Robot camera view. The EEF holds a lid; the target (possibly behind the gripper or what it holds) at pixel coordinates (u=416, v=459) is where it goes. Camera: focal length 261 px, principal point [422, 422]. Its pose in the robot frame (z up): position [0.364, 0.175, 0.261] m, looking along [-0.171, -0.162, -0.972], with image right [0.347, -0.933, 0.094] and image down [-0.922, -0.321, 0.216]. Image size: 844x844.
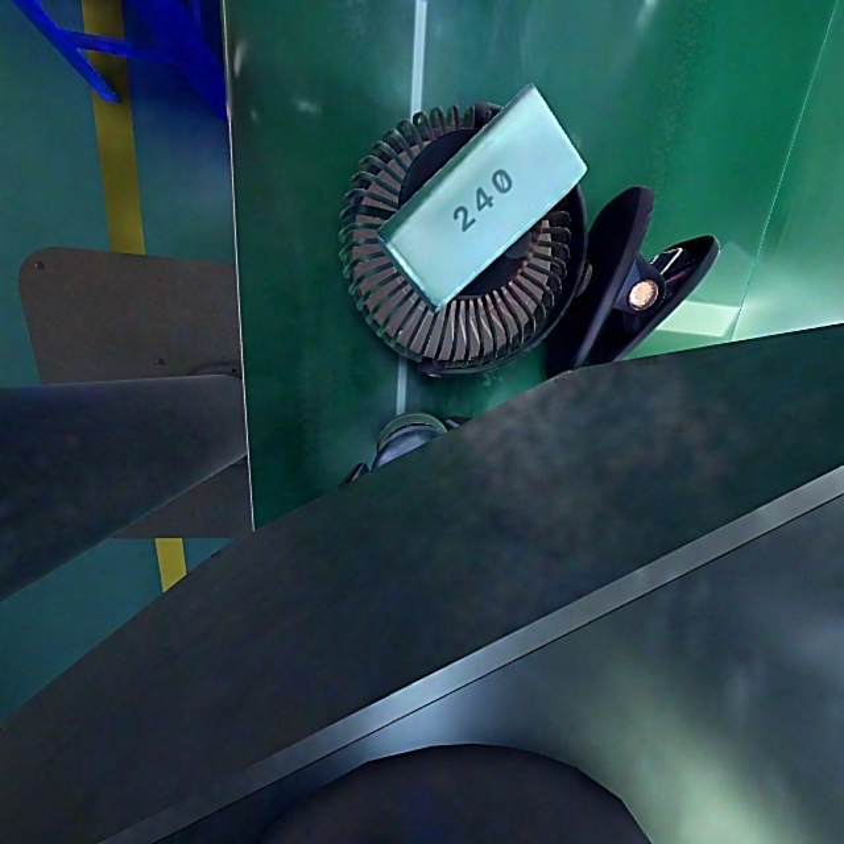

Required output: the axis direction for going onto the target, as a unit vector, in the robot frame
[0.00, 0.00, -1.00]

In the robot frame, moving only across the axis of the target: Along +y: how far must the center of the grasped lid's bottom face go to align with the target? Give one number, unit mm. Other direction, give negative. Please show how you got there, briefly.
Move right ≈ -0.6 mm, along [0.52, -0.85, 0.00]
Move farther from the camera ≈ -1.3 mm, along [-0.85, -0.52, 0.00]
y: -0.6 × -0.85 + -1.3 × -0.52 = 1.2 mm
Answer: 1.2

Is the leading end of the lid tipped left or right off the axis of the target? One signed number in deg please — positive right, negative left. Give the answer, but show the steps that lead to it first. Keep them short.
Leading end at [420, 470]
10 mm back along its center line: [420, 475]
If it were straight, that would be at [421, 476]
The difference has a component of 0.3 px left
At about 1.56 px/mm, that's 0.3 / 1.56 = 0.2 mm
Its back end leans asin(0.2 / 10) = 1° that way, so its leading end points right
Answer: 1

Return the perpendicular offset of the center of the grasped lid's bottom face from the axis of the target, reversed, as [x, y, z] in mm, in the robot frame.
[0.8, 1.2, 0.0]

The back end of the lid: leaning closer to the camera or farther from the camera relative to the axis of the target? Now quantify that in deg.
Closer, 5°

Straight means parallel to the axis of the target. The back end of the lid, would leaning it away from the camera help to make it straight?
Yes
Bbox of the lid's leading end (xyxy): [374, 425, 465, 513]
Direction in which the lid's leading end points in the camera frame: [-0.06, -0.13, 0.99]
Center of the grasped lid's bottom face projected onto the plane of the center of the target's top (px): [417, 461]
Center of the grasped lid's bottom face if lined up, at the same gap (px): [418, 469]
